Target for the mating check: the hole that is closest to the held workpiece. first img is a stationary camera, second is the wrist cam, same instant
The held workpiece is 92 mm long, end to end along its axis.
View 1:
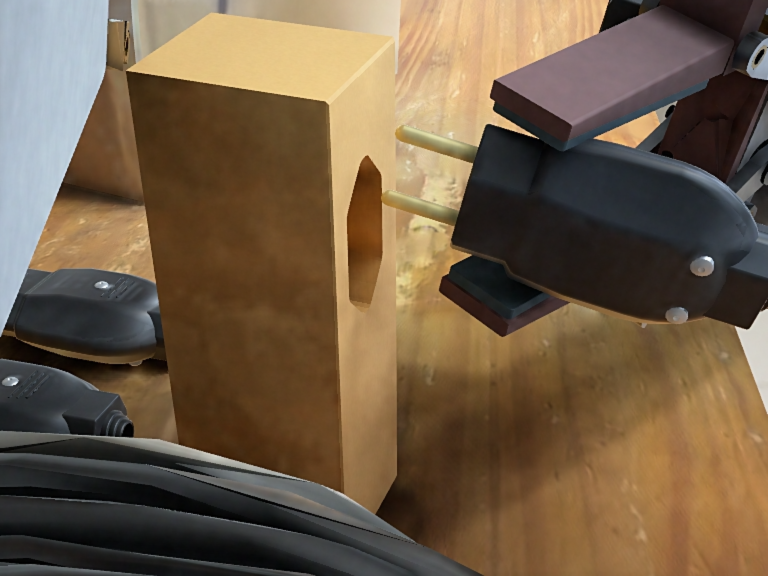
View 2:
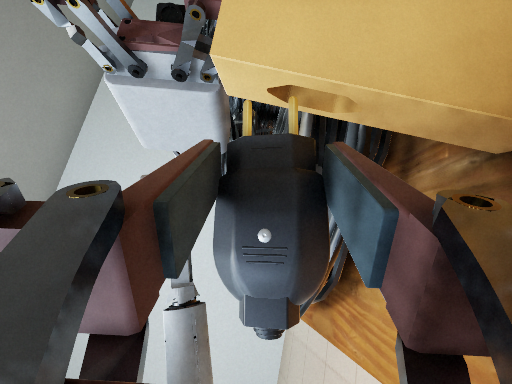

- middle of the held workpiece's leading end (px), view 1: (388, 163)
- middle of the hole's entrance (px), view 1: (365, 237)
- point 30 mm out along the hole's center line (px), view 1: (489, 261)
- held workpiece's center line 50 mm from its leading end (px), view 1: (603, 230)
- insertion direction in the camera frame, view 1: [-0.93, -0.19, 0.31]
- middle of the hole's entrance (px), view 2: (314, 100)
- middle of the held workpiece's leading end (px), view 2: (269, 98)
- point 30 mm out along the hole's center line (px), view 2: (297, 169)
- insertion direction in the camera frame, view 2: [0.23, -0.97, -0.01]
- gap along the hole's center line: 4.6 mm
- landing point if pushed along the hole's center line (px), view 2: (272, 87)
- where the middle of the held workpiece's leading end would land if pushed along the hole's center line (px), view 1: (369, 160)
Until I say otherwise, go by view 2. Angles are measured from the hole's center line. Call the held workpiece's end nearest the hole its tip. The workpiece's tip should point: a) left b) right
b
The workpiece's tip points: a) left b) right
a
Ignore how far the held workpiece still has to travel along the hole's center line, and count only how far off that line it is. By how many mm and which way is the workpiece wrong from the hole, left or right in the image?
18.1 mm left
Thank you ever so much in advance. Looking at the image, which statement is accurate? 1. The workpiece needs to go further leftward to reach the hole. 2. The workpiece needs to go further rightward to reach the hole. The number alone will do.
2
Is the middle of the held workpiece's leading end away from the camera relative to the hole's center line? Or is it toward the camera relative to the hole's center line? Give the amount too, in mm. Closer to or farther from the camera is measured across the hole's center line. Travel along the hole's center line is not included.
toward, 3.6 mm
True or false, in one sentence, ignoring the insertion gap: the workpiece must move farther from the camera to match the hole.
True, it must move farther from the camera.
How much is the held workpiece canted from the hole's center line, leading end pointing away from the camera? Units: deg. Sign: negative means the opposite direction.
8
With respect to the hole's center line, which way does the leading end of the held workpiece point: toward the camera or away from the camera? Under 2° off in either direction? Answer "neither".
away
